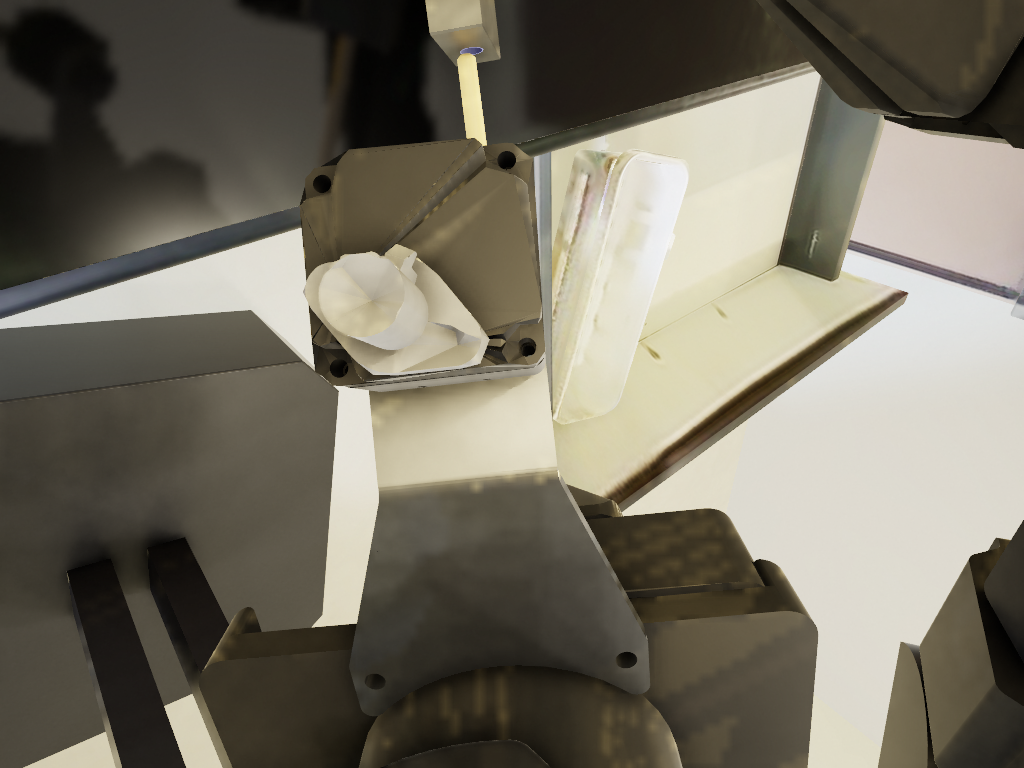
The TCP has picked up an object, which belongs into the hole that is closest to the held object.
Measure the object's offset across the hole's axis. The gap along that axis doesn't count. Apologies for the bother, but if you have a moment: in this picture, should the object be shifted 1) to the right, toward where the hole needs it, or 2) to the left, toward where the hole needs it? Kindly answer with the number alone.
1
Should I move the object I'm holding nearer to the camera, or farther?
I should move it farther.
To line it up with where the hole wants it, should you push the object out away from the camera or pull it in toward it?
Push out
